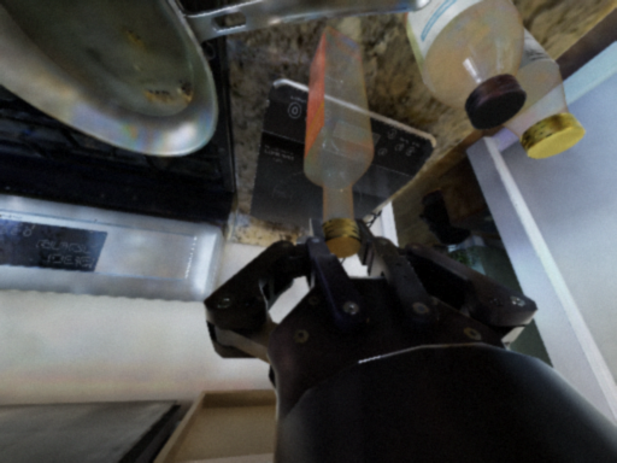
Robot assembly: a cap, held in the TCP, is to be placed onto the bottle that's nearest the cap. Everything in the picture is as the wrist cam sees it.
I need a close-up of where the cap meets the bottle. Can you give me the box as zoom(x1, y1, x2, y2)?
zoom(290, 170, 420, 300)
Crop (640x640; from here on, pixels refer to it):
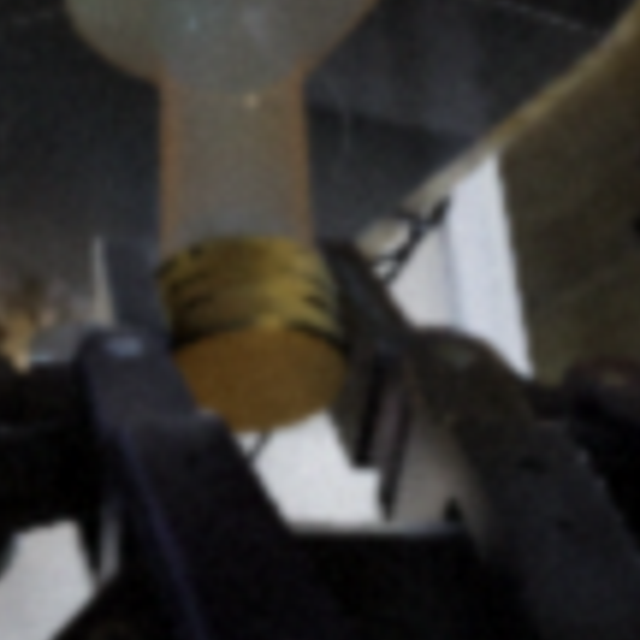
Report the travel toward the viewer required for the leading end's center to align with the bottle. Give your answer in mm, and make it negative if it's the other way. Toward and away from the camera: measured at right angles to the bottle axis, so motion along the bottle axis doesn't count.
-1.8
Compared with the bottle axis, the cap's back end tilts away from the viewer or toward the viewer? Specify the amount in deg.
12 degrees toward
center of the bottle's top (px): (236, 268)
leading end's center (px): (235, 298)
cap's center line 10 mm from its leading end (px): (242, 350)
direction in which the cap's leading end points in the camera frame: [-0.03, -0.78, 0.62]
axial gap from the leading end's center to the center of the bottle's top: 6.4 mm
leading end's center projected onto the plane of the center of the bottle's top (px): (234, 263)
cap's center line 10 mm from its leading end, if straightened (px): (236, 357)
